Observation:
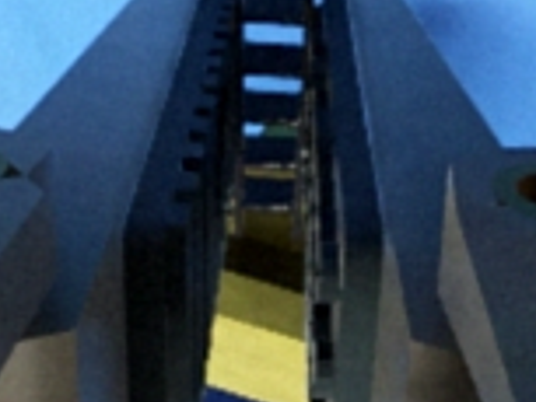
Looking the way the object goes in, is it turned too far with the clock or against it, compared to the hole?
Against it
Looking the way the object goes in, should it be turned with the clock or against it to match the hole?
With it
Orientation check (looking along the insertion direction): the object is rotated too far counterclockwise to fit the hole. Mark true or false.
True
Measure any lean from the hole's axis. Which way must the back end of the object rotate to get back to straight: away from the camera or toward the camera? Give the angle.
Toward the camera, 24.1°
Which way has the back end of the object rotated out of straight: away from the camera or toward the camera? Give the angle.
Away from the camera, 24.1°
